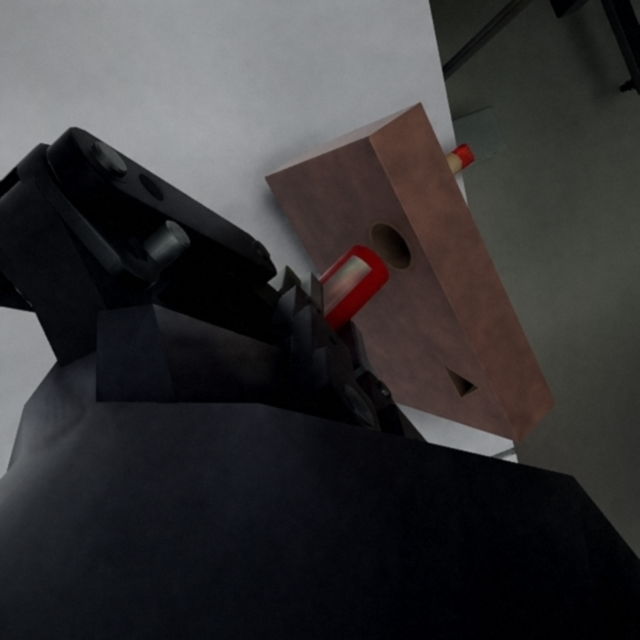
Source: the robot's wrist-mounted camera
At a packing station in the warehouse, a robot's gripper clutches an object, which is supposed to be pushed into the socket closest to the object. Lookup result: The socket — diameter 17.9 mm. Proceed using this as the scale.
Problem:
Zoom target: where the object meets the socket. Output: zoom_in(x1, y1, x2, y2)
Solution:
zoom_in(320, 210, 460, 350)
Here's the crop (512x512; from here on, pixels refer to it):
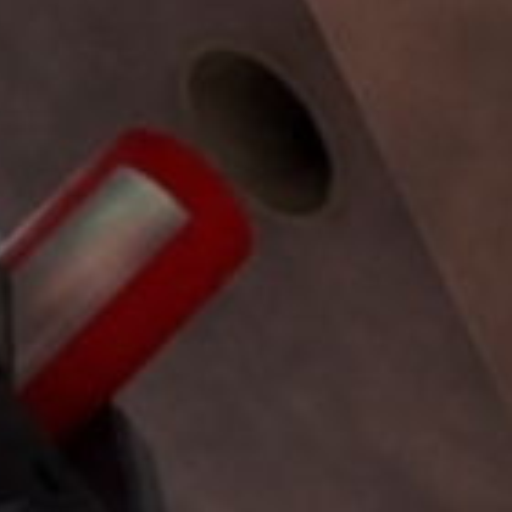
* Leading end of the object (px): (182,196)
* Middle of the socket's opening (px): (258,133)
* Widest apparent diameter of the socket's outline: 193 px
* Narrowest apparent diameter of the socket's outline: 104 px
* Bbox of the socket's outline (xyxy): [188, 49, 332, 215]
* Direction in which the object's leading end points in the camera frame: [0.66, -0.67, 0.34]
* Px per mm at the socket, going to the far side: 5.7
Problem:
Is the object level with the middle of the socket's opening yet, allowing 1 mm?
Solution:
No
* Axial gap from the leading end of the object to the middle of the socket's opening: 12 mm
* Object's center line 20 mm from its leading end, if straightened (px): (20,323)
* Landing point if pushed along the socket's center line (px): (270,127)
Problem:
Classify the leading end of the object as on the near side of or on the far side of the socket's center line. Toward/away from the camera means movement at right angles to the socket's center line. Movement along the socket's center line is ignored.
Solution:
Near side
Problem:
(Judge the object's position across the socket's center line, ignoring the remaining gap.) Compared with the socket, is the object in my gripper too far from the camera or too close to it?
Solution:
It's too close to the camera.
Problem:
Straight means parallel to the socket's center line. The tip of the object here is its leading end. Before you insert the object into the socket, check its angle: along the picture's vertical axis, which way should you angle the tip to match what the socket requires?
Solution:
Down
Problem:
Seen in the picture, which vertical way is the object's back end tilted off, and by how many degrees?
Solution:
Down, 6°
